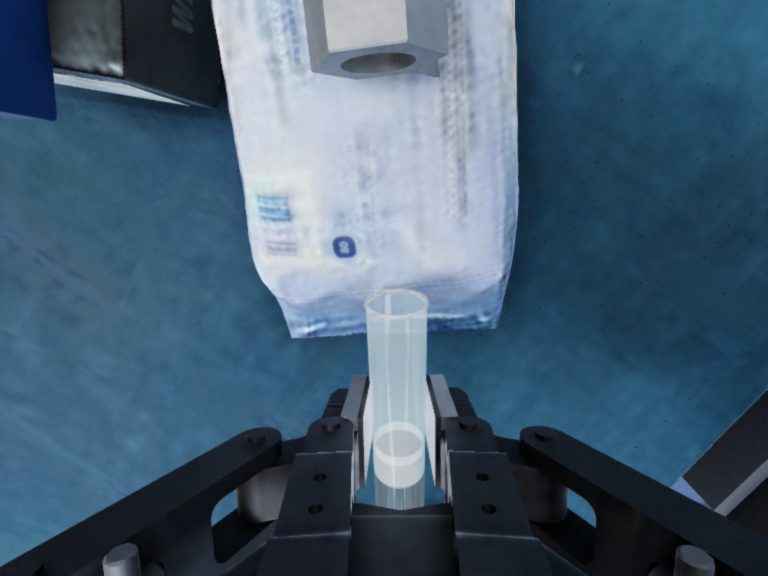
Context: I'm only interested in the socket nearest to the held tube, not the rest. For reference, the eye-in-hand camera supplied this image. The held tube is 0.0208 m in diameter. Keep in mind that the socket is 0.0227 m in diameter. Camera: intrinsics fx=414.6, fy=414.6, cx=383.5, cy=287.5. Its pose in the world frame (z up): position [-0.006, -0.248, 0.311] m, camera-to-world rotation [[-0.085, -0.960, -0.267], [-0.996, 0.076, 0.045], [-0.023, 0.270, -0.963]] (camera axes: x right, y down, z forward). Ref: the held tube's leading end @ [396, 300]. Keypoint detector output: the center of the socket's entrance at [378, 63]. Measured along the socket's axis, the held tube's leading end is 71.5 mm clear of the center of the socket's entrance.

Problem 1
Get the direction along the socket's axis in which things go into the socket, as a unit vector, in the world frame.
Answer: [1.00, 0.00, 0.00]
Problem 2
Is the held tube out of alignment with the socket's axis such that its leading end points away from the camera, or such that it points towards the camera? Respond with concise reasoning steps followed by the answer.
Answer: If it were straight, the held tube would be seen about 107° from end-on
It's seen about 115° from end-on
Its back end leans 115 - 107 = 8° away from the camera, so its leading end points towards the camera
=> Towards
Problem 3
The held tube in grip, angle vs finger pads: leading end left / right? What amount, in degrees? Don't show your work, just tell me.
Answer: 0°
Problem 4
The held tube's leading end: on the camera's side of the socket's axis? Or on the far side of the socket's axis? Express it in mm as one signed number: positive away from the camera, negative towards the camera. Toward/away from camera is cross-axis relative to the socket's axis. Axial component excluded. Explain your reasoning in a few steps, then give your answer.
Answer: Leading end at [396, 300], socket at [378, 63]
Gap along the axis ≈ 71.5 mm
Pushed straight in, it lands at [376, 55]
Its miss has a component of 8.3 px towards the camera
Scale that way ≈ 0.91 px/mm
Offset = 8.3 / 0.91 = 9.1 mm
=> -9.1
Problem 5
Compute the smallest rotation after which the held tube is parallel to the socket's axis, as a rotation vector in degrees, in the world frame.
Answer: [0, 8, 3]
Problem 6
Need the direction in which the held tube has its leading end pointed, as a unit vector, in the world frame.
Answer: [0.99, -0.06, 0.14]
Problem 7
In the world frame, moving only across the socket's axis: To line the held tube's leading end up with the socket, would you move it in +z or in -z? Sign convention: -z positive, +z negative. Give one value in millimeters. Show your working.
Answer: Move right ≈ 0.4 mm, along [0.00, -1.00, -0.02]
Move away from the camera ≈ 9.1 mm, along [0.00, 0.02, -1.00]
z: 0.4 × -0.02 + 9.1 × -1.0 = -9.1 mm
=> 9.1
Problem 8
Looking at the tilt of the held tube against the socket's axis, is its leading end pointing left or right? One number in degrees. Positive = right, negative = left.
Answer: 3
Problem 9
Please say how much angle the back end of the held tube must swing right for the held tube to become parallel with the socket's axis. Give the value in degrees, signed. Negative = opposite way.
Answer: 3
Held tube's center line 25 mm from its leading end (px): [397, 365]
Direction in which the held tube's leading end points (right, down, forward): [-0.03, -0.92, -0.40]
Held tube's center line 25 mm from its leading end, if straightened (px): [402, 370]
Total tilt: 9°
